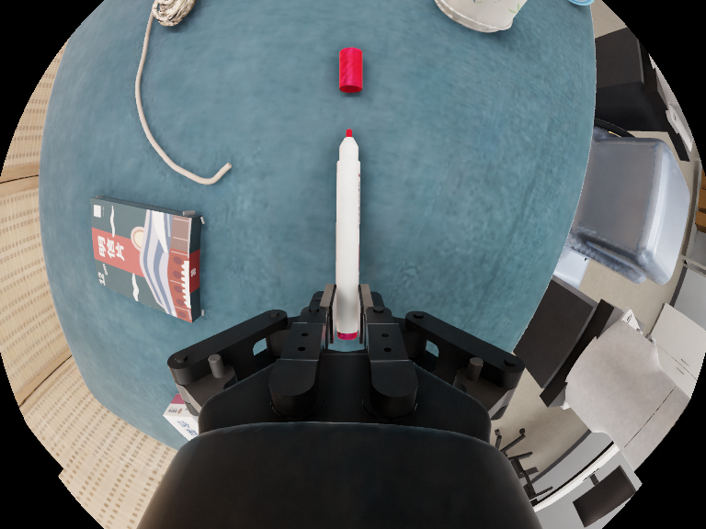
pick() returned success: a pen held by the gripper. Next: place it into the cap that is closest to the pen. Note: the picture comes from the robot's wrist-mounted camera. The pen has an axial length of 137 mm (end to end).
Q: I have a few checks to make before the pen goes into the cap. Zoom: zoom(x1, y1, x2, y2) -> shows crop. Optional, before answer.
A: zoom(270, 40, 410, 180)
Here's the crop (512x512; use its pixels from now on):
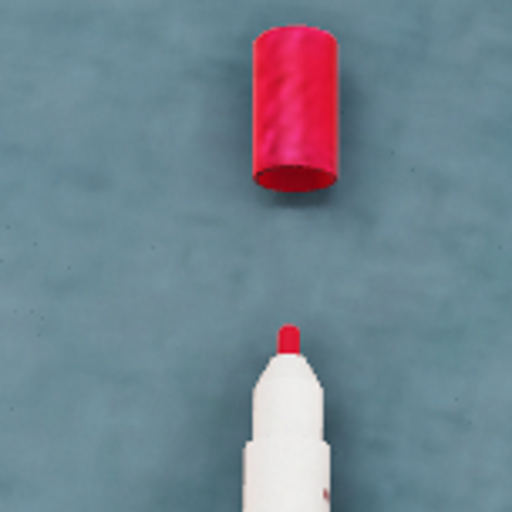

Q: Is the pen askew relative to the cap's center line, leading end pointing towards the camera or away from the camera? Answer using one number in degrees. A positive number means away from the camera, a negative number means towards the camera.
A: +16

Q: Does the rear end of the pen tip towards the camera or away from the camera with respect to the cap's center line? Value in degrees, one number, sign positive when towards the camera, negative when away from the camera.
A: +16

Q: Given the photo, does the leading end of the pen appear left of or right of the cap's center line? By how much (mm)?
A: Left, 1.0 mm

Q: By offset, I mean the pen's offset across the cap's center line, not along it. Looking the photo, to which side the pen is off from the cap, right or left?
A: Left

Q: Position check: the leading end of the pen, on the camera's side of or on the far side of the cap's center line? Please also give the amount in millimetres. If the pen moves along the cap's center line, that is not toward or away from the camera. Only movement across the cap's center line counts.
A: Camera's side, 2.1 mm

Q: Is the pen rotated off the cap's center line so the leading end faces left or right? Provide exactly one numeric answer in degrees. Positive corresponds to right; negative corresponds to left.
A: +1

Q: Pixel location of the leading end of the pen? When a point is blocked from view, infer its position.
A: (289, 326)

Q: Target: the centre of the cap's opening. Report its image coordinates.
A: (295, 179)

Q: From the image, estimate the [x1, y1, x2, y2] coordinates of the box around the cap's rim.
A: [258, 167, 332, 191]

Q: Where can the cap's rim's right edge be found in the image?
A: (332, 180)

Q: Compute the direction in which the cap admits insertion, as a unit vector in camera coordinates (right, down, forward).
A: [0.00, -0.94, -0.34]

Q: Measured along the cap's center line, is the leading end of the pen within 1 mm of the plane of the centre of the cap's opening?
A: No

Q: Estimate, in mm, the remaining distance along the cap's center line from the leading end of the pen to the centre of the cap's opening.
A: 30.1 mm

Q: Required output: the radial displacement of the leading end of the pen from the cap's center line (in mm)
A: 2.3 mm
